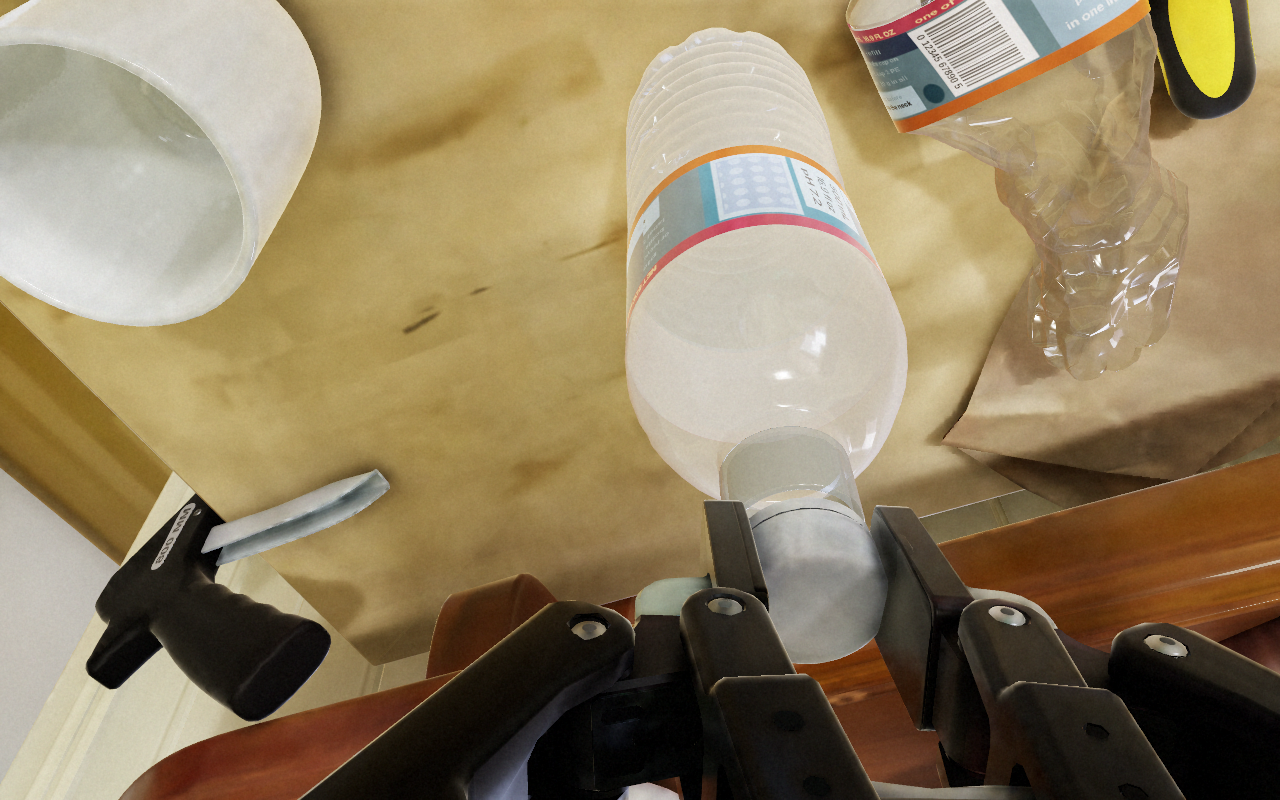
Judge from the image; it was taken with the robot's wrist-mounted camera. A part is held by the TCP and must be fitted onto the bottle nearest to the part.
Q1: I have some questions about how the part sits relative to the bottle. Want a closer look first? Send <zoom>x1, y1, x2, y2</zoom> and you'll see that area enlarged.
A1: <zoom>710, 430, 1000, 720</zoom>
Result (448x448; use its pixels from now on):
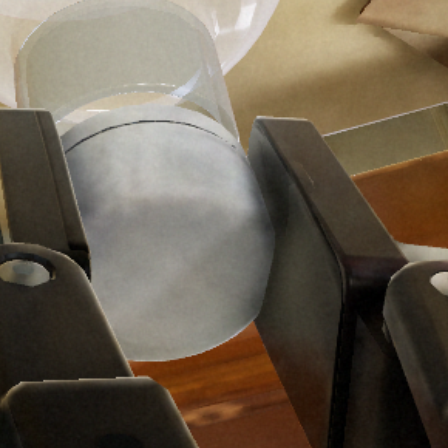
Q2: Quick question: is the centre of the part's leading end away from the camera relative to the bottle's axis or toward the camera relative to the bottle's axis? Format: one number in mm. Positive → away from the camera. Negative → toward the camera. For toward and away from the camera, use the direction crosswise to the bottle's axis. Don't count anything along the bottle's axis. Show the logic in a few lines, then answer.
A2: Leading end at (139, 193), bottle at (131, 160)
Gap along the axis ≈ 4.3 mm
Pushed straight on, it lands at (134, 165)
Its miss has a component of 5.4 px away from the camera
Scale that way ≈ 5.55 px/mm
Offset = 5.4 / 5.55 = 1.0 mm
Final answer: 1.0
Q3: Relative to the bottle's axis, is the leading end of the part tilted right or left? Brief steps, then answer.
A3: Leading end at (139, 193)
10 mm back along its center line: (154, 248)
If it were straight, that would be at (151, 260)
The difference has a component of 4.3 px right
At about 8.95 px/mm, that's 4.3 / 8.95 = 0.5 mm
Its tail end leans asin(0.5 / 10) = 3° that way, so its leading end points left
Final answer: left
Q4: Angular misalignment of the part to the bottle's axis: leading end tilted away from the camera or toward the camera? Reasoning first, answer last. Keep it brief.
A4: Leading end at (139, 193)
10 mm back along its center line: (154, 248)
If it were straight, that would be at (151, 260)
The difference has a component of 10.2 px toward the camera
At about 5.58 px/mm, that's 10.2 / 5.58 = 1.8 mm
Its tail end leans asin(1.8 / 10) = 10° that way, so its leading end points away from the camera
Final answer: away
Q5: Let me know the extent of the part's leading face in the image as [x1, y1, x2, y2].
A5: [27, 102, 251, 277]
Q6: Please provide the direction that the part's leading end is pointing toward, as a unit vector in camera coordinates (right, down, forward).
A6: [-0.01, -0.48, 0.88]
